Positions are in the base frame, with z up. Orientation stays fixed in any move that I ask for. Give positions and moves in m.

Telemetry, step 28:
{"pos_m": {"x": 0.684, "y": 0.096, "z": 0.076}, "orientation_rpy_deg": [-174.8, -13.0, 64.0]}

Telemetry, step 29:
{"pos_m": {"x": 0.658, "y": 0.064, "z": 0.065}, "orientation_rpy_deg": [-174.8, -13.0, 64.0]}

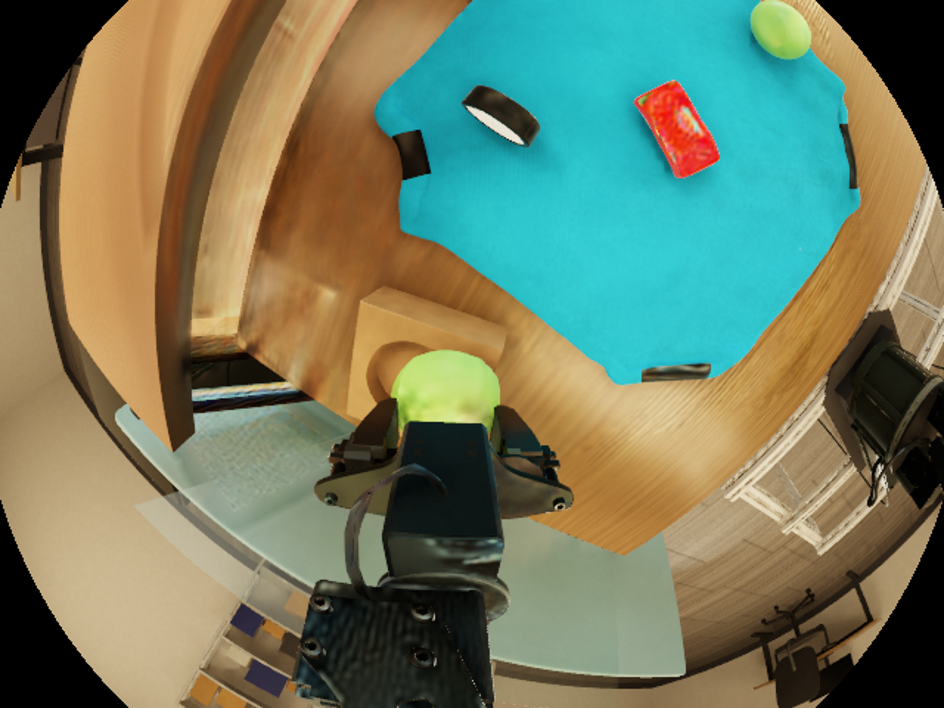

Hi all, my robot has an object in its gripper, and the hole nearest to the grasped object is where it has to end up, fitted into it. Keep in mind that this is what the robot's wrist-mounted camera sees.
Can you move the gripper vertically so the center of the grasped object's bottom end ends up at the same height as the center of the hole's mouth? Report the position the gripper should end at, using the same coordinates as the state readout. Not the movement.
{"x": 0.658, "y": 0.064, "z": 0.050}
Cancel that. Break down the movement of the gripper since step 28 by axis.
{"x": -0.026, "y": -0.032, "z": -0.011}
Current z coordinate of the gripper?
0.065 m
